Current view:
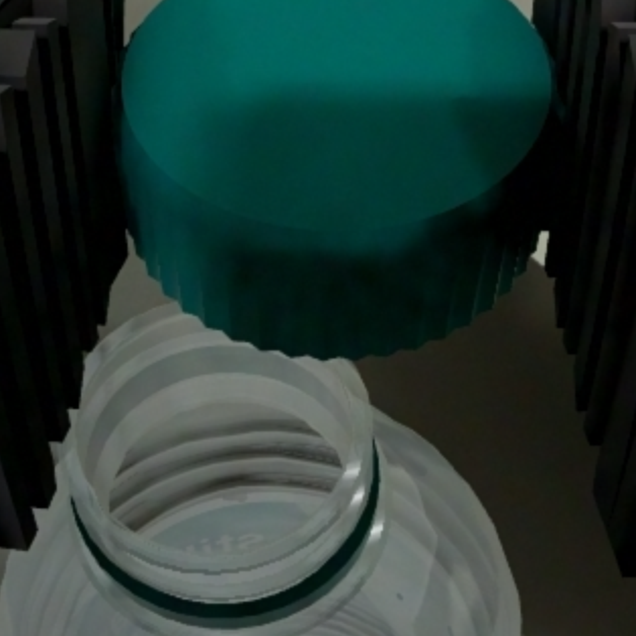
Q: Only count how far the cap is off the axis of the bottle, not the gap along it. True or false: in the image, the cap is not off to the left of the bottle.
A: True

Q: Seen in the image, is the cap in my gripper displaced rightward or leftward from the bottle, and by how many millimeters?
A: Rightward, 11.6 mm

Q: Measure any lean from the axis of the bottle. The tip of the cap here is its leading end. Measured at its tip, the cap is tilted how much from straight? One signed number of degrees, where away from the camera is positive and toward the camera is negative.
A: -3°

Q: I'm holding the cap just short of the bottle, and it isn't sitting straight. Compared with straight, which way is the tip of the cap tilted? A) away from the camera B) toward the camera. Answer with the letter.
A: B

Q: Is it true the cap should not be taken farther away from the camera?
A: Yes

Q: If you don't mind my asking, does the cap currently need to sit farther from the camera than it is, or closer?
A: closer

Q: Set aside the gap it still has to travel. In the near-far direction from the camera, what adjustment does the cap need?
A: Move it nearer the camera.
